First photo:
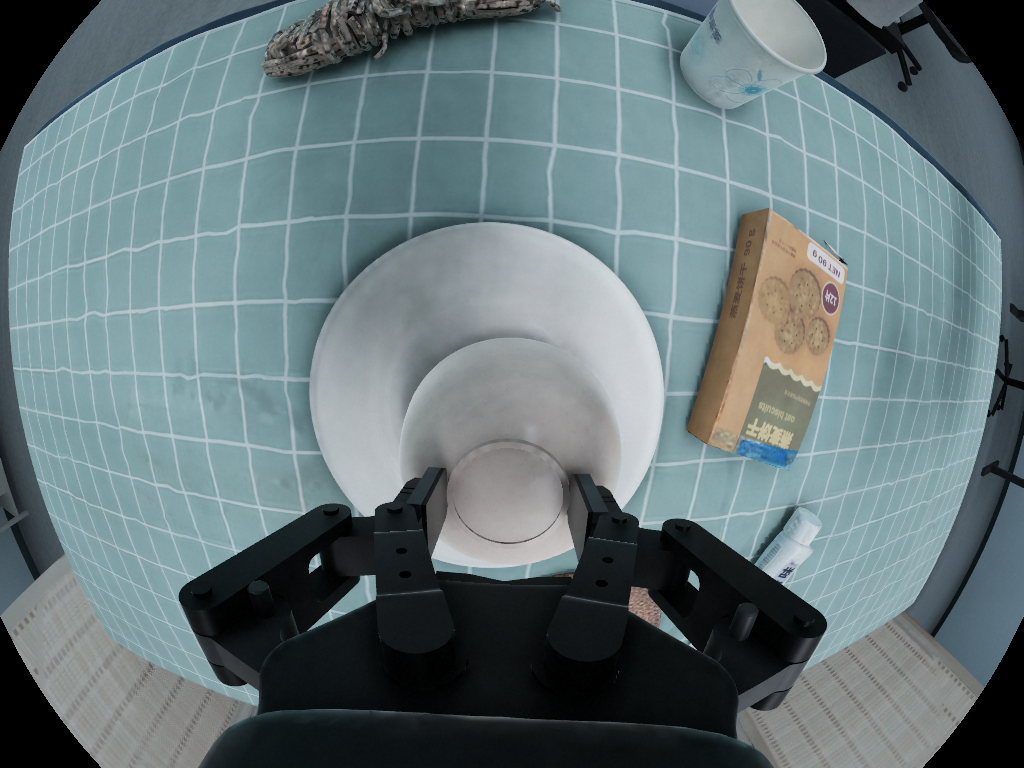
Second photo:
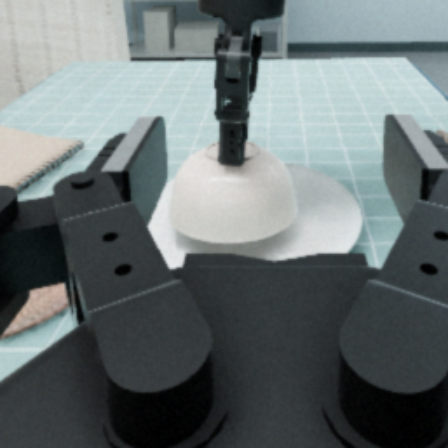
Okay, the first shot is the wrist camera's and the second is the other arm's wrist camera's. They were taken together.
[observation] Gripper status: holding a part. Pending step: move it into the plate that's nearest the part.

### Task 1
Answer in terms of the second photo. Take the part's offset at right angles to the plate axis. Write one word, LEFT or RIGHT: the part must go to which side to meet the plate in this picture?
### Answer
RIGHT

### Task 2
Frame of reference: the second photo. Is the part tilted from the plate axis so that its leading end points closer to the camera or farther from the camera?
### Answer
Closer

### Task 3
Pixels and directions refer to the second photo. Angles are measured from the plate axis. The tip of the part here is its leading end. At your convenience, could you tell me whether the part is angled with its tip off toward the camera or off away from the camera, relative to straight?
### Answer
Toward

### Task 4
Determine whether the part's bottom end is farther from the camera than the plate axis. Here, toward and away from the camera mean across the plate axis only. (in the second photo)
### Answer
No

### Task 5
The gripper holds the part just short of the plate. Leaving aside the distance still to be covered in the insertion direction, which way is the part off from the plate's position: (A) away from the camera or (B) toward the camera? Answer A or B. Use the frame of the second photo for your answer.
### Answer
B
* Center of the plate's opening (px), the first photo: [488, 413]
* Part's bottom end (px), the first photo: [510, 447]
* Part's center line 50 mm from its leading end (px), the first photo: [508, 491]
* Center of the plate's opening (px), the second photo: [251, 211]
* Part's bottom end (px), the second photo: [233, 208]
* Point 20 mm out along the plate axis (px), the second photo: [250, 192]
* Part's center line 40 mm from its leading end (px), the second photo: [232, 167]
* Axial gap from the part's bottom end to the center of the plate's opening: 10 mm
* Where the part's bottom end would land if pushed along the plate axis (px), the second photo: [233, 218]
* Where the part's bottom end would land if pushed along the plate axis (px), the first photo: [509, 441]

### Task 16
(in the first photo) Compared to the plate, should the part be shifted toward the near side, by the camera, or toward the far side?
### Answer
Toward the near side, 17 mm.

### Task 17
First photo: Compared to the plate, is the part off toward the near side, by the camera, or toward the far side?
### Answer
Toward the far side, 17 mm.
